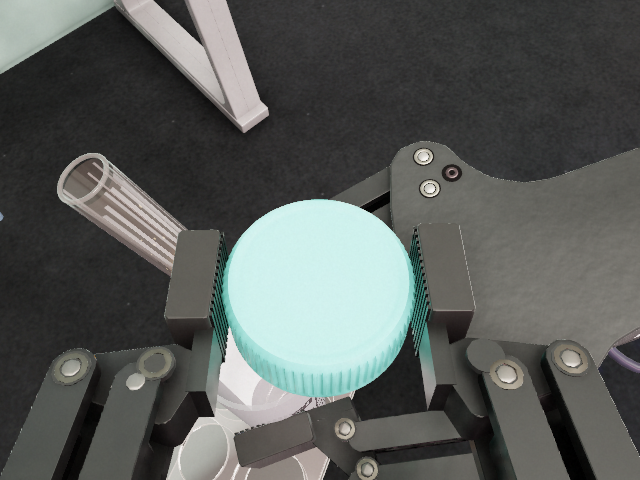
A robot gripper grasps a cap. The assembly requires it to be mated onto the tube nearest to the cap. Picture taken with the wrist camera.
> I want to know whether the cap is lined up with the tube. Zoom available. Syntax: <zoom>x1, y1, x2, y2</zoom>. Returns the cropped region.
<zoom>140, 90, 530, 480</zoom>
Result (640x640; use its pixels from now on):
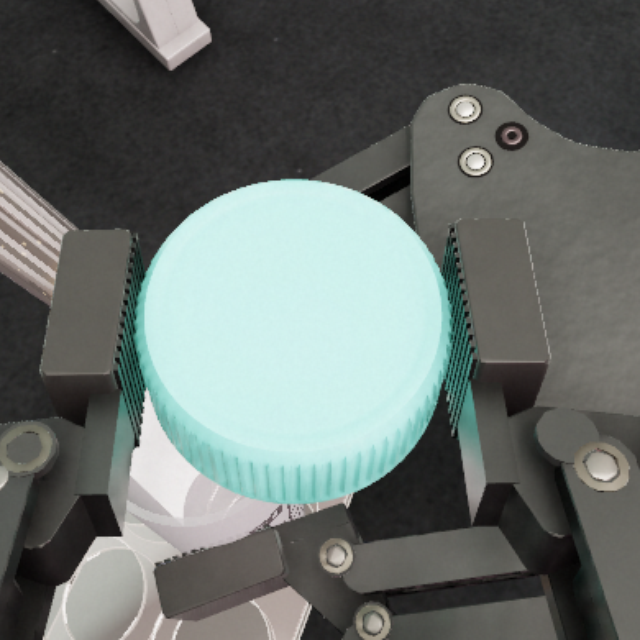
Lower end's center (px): (294, 356)
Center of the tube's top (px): (189, 415)
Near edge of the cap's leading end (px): (338, 498)
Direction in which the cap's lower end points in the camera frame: [0.01, 0.49, 0.87]
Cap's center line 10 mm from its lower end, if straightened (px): (292, 326)
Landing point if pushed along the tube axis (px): (296, 394)
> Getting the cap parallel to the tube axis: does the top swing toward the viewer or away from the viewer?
Toward
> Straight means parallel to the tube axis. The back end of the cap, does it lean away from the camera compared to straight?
Yes
